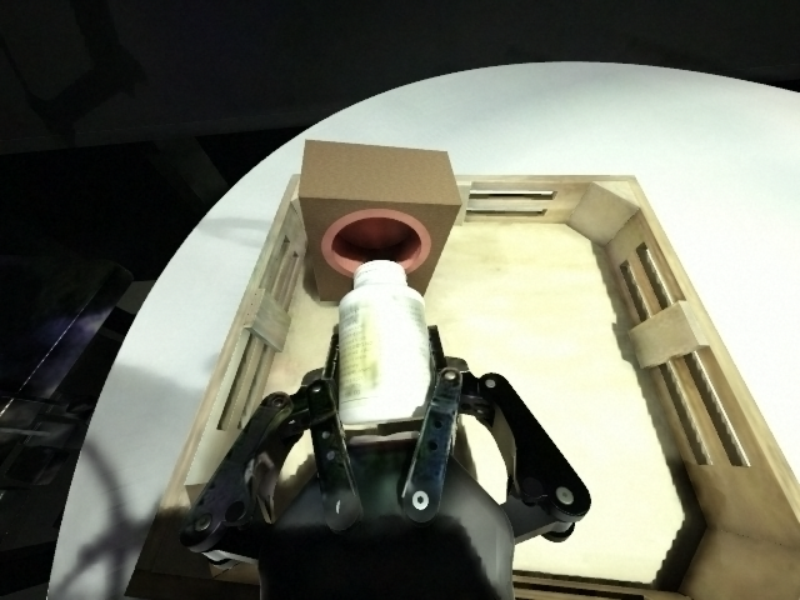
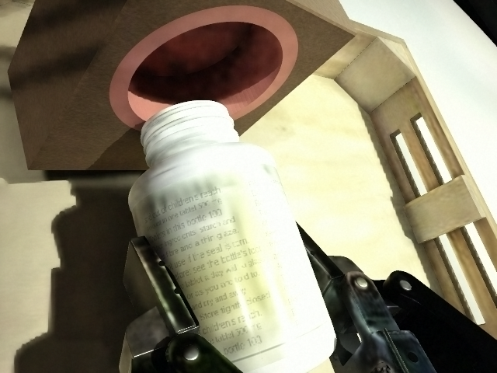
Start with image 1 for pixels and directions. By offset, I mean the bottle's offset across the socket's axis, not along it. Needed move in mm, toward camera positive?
21.6 mm

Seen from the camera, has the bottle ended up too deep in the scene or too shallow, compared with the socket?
Too deep

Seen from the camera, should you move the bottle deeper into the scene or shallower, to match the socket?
Shallower

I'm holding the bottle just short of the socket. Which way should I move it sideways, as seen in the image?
Left.

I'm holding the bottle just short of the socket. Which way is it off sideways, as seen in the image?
Right.

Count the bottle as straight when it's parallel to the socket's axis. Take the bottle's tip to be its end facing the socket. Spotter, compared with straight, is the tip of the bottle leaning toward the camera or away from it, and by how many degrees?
Toward the camera, 4°

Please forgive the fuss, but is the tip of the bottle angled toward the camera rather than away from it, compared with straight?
Yes

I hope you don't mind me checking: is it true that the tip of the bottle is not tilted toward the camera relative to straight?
No
